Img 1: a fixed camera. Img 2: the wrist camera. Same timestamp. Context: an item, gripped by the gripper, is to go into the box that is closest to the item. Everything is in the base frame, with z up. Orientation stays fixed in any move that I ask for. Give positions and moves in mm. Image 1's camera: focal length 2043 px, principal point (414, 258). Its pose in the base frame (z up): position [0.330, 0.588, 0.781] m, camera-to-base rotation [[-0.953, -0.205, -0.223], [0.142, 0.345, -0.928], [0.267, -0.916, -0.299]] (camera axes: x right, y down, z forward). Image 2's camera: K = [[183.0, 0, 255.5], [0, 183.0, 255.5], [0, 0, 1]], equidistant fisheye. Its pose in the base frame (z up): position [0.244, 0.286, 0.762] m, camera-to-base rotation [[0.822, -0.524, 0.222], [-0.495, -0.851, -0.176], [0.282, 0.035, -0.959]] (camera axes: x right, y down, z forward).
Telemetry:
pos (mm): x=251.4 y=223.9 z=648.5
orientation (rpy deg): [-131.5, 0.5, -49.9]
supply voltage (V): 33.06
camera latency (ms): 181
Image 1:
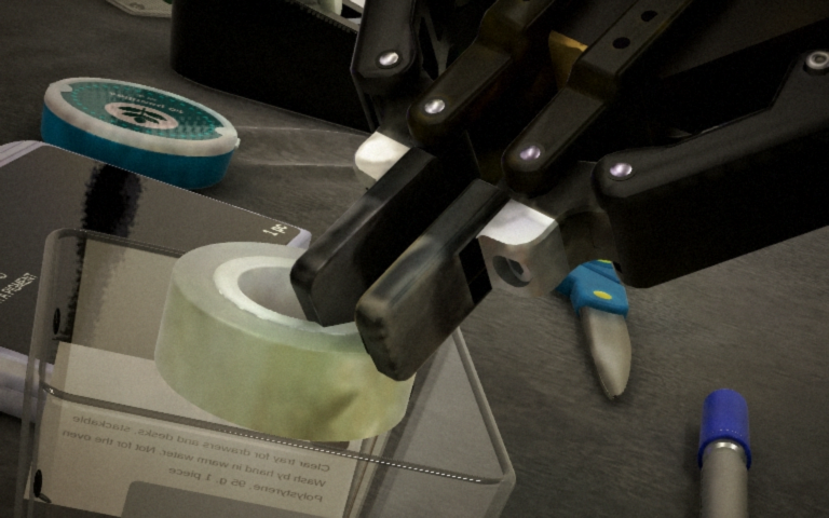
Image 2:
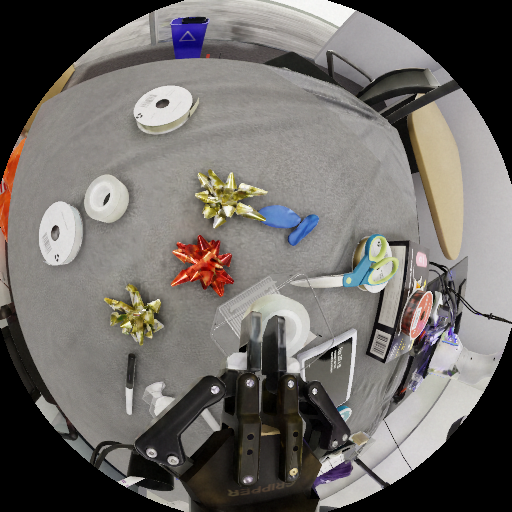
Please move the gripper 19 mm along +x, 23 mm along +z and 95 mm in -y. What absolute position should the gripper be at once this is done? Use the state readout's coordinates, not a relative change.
x=270.4 y=128.9 z=671.5
